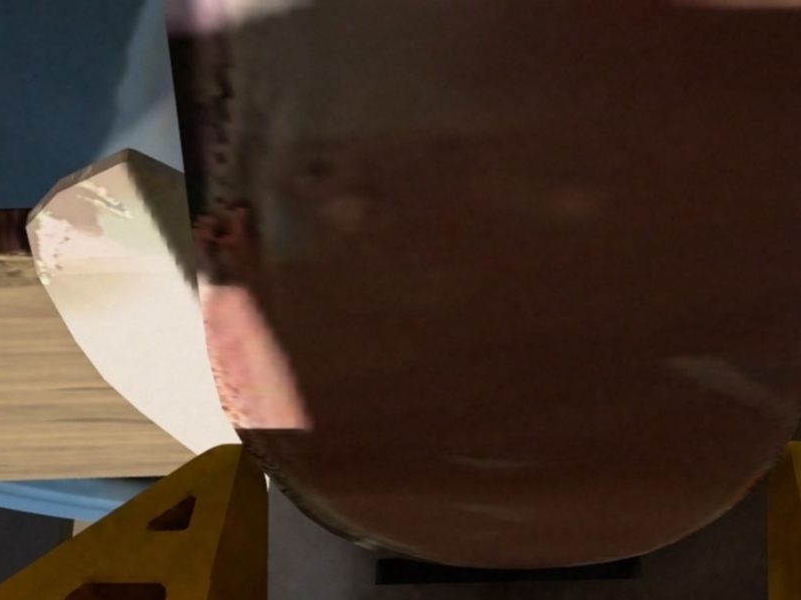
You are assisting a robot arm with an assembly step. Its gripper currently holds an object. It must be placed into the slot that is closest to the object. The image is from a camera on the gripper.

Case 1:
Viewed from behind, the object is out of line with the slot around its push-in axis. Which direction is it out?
Clockwise
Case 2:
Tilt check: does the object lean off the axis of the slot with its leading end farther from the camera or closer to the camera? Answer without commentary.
farther
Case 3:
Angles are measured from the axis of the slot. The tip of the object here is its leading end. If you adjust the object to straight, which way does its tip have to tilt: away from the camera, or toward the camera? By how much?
Toward the camera, 8 degrees
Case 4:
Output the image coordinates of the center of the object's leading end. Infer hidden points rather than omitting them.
(506, 561)
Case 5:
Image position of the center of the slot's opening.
(508, 568)
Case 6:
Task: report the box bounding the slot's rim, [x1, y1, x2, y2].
[375, 552, 642, 585]
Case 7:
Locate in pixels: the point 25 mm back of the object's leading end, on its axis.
(508, 538)
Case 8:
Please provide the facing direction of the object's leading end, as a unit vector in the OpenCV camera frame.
[0.02, 0.29, 0.96]
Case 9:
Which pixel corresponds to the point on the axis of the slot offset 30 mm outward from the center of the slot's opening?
(514, 514)
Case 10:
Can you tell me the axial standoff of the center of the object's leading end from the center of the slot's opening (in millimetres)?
2.5
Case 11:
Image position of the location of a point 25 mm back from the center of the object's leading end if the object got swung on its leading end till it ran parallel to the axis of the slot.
(511, 515)
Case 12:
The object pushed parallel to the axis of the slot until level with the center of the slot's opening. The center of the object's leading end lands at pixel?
(505, 565)
